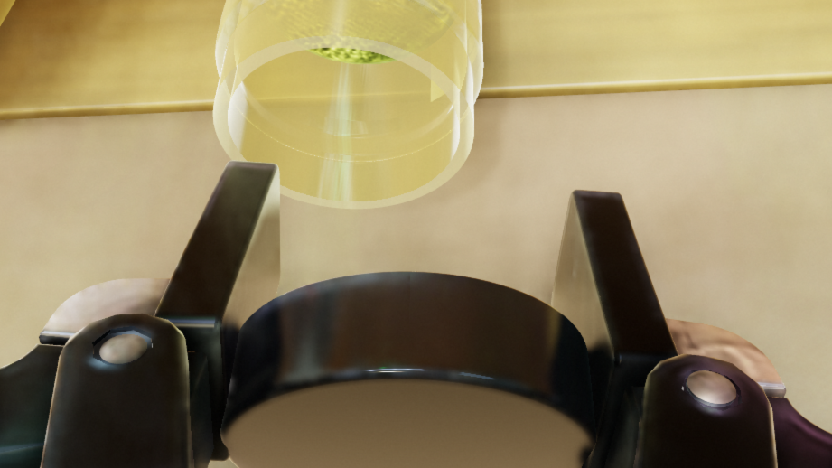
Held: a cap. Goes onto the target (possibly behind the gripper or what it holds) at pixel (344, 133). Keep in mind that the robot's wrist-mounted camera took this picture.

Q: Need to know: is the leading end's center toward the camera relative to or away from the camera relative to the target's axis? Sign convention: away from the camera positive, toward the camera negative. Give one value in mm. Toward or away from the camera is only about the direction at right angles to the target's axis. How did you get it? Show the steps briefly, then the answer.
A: Leading end at (410, 364), target at (344, 133)
Gap along the axis ≈ 35.2 mm
Pushed straight on, it lands at (416, 150)
Its miss has a component of 12.3 px away from the camera
Scale that way ≈ 4.32 px/mm
Offset = 12.3 / 4.32 = 2.8 mm
So: 2.8
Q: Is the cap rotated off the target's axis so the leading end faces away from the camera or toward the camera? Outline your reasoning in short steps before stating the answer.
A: If it were straight, the cap would be seen about 65° from end-on
It's seen about 64° from end-on
Its rear end leans 65 - 64 = 1° toward the camera, so its leading end points away from the camera
So: Away
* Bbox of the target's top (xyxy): [215, 34, 474, 209]
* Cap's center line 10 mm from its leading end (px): (408, 441)
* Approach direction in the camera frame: [0.02, -0.81, 0.58]
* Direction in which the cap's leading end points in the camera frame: [0.02, -0.80, 0.61]
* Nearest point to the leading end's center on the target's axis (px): (323, 350)
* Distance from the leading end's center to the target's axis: 11.3 mm
